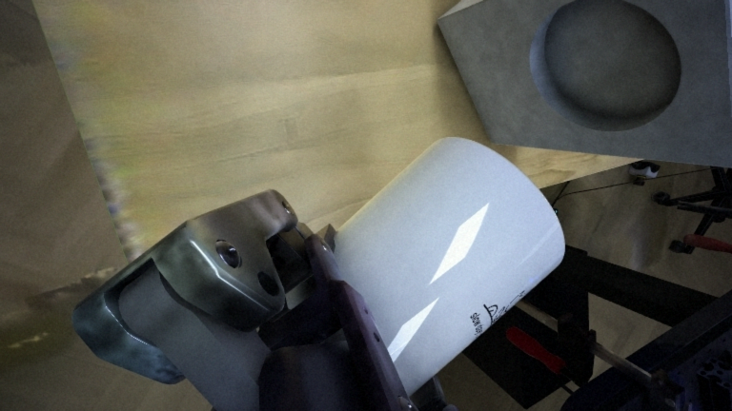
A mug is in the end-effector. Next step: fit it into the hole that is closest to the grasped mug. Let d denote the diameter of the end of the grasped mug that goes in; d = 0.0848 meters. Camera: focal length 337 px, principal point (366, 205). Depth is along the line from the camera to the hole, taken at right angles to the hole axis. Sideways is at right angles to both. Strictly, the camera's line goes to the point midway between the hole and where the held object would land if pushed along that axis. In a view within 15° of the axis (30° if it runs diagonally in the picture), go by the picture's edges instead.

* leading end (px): (486, 205)
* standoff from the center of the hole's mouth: 11.19 cm
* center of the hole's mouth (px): (593, 72)
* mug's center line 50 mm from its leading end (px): (415, 269)

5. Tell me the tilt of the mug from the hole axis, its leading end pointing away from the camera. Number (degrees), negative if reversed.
3
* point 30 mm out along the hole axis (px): (560, 101)

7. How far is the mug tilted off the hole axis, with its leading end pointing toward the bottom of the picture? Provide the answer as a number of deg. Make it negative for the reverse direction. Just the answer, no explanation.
1

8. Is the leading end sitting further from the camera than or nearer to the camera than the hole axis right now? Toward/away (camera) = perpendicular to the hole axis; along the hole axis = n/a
nearer

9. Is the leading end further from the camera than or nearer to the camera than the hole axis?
nearer
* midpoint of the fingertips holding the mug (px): (364, 294)
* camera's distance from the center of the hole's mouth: 25.6 cm
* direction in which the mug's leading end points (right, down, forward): [0.76, -0.61, 0.22]
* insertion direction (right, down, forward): [0.75, -0.64, 0.17]
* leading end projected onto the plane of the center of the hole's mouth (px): (621, 79)
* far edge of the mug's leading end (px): (461, 225)
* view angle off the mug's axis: 62°
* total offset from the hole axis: 1.59 cm
